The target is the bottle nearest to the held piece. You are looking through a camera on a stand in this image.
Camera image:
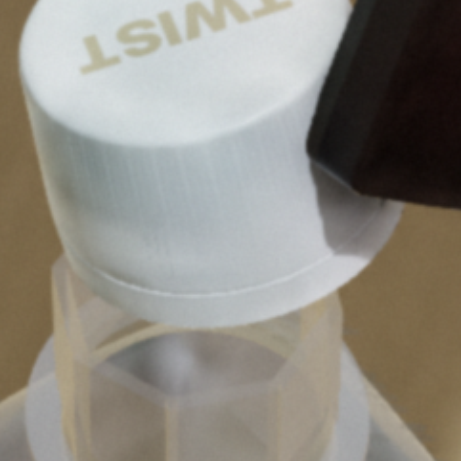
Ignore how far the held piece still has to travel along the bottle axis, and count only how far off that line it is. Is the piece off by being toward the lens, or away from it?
Away from the lens, 3.6 mm.

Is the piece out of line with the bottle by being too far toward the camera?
No

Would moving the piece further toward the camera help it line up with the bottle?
Yes

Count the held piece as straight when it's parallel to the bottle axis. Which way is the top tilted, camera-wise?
Away from the camera.

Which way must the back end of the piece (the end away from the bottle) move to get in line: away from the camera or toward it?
Toward it

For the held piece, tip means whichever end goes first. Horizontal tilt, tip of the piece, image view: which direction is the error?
Right

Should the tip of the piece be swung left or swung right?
It should be swung left.

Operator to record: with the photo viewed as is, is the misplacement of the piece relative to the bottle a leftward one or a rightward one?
Rightward

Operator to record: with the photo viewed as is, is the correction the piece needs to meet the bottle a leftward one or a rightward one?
Leftward

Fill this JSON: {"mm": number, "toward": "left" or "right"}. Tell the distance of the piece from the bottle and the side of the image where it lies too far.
{"mm": 3.2, "toward": "right"}
